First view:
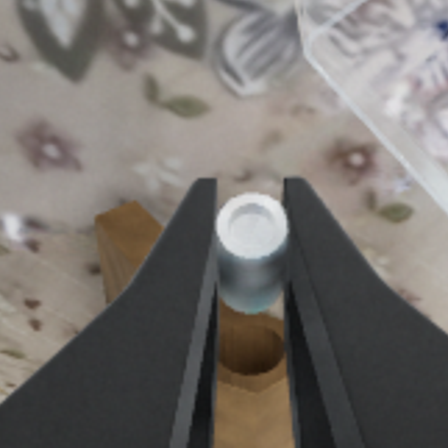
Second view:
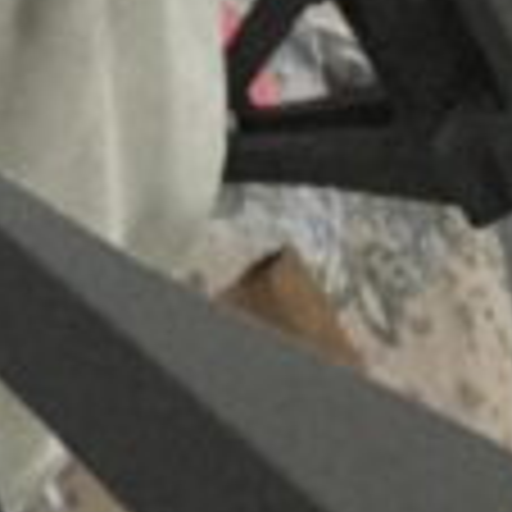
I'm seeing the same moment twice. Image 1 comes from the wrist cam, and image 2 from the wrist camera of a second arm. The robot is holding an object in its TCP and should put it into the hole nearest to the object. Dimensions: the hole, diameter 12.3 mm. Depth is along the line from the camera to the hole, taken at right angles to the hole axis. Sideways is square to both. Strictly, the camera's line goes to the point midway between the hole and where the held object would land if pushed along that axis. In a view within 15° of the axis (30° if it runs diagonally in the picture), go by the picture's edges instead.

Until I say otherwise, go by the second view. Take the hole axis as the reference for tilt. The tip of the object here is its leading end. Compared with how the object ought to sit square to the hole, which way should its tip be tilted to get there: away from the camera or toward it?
Toward it

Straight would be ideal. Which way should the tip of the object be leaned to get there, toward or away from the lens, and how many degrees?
Toward the lens, 17°

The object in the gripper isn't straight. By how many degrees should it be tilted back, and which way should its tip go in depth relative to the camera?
17°, tip toward the camera

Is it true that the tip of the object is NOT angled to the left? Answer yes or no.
no

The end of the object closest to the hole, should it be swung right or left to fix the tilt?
It should be swung right.

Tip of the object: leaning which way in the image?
Left
